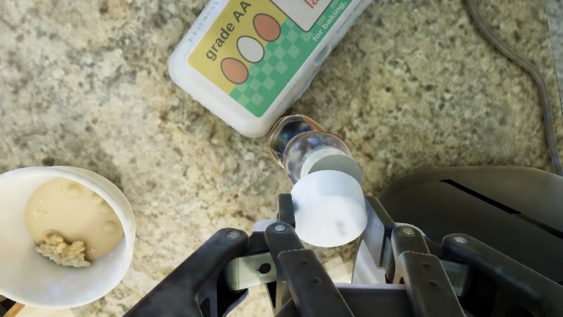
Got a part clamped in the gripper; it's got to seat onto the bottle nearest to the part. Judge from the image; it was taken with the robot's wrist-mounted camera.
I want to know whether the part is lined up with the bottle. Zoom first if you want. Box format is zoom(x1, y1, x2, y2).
zoom(260, 110, 390, 240)
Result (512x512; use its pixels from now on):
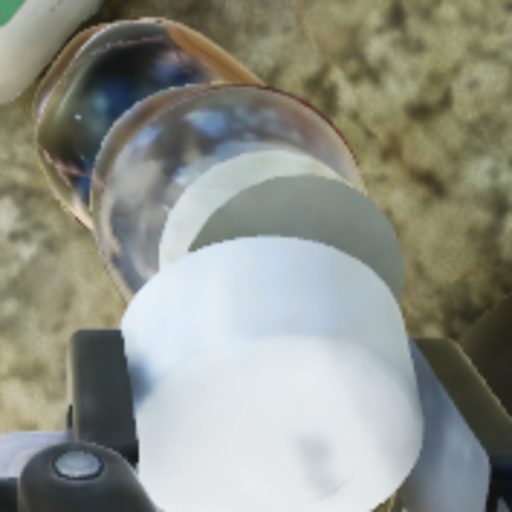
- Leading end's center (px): [259, 348]
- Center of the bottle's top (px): [292, 287]
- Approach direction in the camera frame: [-0.12, -0.25, 0.96]
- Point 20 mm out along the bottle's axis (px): [335, 335]
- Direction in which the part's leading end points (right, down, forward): [0.02, -0.57, 0.82]
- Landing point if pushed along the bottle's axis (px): [240, 321]
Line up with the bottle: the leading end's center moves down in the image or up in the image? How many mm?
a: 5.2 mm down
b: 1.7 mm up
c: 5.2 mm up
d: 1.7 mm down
c
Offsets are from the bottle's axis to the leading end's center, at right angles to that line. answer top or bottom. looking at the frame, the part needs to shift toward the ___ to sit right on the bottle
top
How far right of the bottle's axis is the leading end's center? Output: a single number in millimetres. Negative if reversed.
-7.9
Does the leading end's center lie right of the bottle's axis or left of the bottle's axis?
Left
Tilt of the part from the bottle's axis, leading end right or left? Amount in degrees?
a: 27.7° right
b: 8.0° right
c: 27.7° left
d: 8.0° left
b
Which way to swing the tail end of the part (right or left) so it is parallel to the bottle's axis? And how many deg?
Right, 8.0°
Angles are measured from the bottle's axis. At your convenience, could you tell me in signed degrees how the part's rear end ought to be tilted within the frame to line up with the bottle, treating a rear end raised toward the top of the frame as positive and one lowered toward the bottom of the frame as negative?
+20.4°
